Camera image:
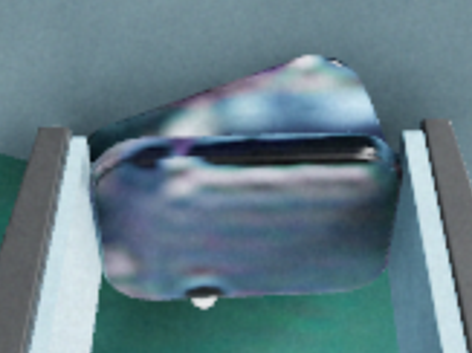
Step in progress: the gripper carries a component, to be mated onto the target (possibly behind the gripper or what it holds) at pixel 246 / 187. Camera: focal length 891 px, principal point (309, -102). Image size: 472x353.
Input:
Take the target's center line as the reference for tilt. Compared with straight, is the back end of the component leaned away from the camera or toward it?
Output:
Away from the camera
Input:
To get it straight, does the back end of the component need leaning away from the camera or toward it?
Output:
Toward the camera
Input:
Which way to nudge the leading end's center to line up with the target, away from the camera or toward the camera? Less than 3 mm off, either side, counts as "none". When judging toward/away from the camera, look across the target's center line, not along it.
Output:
none
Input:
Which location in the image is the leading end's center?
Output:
(247, 207)
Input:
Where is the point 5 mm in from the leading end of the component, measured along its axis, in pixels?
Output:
(247, 236)
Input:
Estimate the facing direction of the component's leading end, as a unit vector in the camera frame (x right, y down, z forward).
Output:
[-0.07, -0.59, 0.81]
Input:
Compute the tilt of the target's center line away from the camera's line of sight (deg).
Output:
43.5°
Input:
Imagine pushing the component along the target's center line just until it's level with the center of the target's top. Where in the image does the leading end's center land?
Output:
(246, 188)
